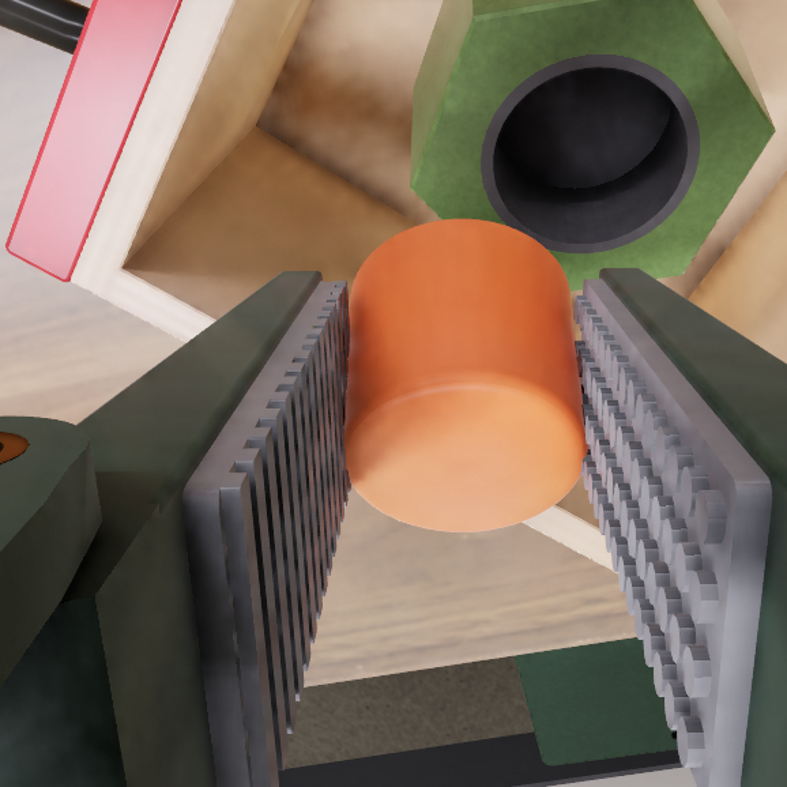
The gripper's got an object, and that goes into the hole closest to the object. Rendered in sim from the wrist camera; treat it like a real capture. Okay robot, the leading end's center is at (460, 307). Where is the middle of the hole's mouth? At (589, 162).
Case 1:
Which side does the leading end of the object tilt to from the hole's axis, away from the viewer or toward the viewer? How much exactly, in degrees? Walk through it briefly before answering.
If it were straight, the object would be seen about 39° from end-on
It's seen about 43° from end-on
Its tail end leans 43 - 39 = 4° away from the viewer, so its leading end points toward the viewer
=> Toward, 4 degrees
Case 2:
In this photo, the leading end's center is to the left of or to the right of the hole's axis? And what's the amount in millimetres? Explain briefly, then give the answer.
Leading end at (460, 307), hole at (589, 162)
Gap along the axis ≈ 32.3 mm
Pushed straight in, it lands at (458, 165)
Its miss has a component of 131.6 px to the left
Scale that way ≈ 6.93 px/mm
Offset = 131.6 / 6.93 = 19.0 mm
=> Left, 19.0 mm
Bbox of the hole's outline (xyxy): [493, 67, 687, 243]
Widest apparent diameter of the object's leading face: 221 px
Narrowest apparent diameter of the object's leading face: 165 px
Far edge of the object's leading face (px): (474, 383)
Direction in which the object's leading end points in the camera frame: [-0.03, -0.81, 0.58]
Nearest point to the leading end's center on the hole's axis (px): (614, 303)
